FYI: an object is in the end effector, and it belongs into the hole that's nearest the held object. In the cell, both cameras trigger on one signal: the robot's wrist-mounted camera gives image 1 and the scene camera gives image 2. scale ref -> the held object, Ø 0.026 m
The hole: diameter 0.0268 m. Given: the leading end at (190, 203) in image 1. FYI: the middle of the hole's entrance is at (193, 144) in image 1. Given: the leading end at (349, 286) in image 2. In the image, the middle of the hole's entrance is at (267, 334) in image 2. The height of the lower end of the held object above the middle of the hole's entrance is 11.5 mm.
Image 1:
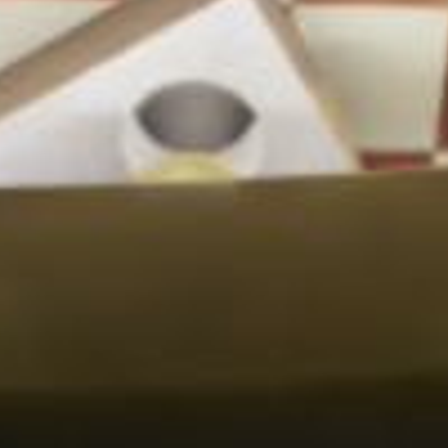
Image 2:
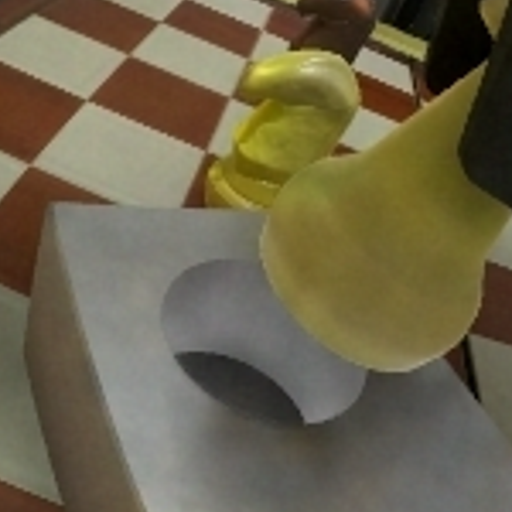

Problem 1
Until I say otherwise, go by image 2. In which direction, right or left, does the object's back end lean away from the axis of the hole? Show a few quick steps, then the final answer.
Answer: Leading end at (349, 286)
10 mm back along its center line: (403, 228)
If it were straight, that would be at (387, 221)
The difference has a component of 17.9 px right
At about 9.28 px/mm, that's 17.9 / 9.28 = 1.9 mm
Its back end leans asin(1.9 / 10) = 11° that way, so its leading end points left
Final answer: right
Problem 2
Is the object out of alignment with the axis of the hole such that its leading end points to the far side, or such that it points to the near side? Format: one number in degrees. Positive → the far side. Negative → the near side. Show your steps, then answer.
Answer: Leading end at (349, 286)
10 mm back along its center line: (403, 228)
If it were straight, that would be at (387, 221)
The difference has a component of 2.8 px to the far side
At about 4.56 px/mm, that's 2.8 / 4.56 = 0.6 mm
Its back end leans asin(0.6 / 10) = 3° that way, so its leading end points to the near side
Final answer: -3
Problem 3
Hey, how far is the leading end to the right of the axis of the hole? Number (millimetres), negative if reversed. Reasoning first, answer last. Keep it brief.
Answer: Leading end at (349, 286), hole at (267, 334)
Gap along the axis ≈ 11.5 mm
Pushed straight in, it lands at (312, 350)
Its miss has a component of 47.0 px right
Scale that way ≈ 8.14 px/mm
Offset = 47.0 / 8.14 = 5.8 mm
Final answer: 5.8
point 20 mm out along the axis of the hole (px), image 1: (190, 199)
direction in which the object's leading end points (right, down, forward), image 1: [0.04, -0.54, 0.84]
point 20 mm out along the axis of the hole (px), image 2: (331, 212)
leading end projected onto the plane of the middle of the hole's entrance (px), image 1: (191, 172)
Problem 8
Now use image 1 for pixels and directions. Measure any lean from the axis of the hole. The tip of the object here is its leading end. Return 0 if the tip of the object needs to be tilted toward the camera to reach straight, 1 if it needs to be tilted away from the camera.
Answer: 1
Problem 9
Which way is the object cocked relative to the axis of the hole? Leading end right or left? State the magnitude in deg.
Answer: 1 degree left
